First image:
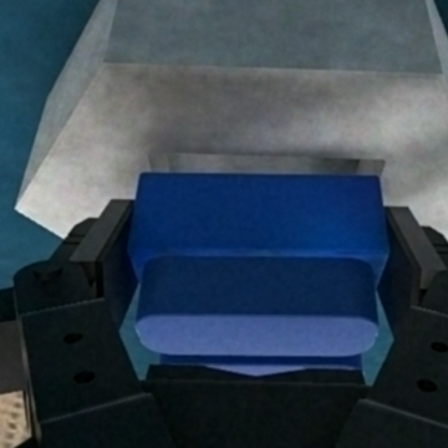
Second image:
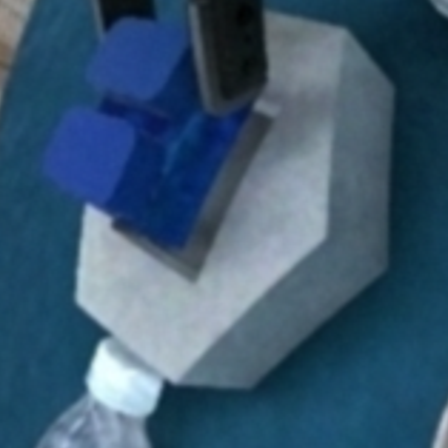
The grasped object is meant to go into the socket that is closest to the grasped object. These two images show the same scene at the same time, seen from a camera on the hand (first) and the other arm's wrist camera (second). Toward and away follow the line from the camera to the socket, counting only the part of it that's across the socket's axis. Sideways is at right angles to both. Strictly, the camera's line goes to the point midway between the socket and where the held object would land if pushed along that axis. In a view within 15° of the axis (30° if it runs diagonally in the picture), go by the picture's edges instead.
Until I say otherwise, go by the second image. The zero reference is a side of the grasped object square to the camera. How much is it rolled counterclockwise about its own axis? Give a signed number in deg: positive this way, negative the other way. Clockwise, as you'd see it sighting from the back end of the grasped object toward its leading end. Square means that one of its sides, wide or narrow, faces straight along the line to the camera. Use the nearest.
5.6
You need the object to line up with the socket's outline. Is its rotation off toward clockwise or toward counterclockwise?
It's off toward counterclockwise.
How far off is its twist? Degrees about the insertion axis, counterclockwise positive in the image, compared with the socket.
+2.1
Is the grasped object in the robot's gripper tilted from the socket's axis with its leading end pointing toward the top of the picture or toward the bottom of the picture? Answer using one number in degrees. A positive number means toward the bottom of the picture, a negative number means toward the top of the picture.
1.1
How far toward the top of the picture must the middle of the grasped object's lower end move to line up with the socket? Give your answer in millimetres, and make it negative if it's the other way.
-6
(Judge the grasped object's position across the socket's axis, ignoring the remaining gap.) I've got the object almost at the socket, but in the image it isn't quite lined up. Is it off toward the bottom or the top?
top
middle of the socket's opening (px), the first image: (263, 217)
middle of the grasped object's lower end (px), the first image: (259, 232)
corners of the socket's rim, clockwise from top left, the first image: (147, 152), (387, 159), (350, 265), (168, 261)
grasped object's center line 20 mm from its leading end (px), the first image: (258, 298)
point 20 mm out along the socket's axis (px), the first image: (262, 278)
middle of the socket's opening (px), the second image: (185, 169)
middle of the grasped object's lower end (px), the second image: (176, 144)
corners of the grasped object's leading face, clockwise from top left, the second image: (176, 57), (271, 78), (185, 252), (101, 206)
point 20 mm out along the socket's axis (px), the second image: (148, 150)
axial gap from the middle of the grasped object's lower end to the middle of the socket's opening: 9 mm
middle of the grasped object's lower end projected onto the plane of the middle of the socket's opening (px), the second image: (191, 152)
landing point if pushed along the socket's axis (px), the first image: (260, 206)
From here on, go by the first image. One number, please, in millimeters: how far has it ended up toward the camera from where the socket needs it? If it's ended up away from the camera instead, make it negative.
+6 mm
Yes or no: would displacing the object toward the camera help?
No
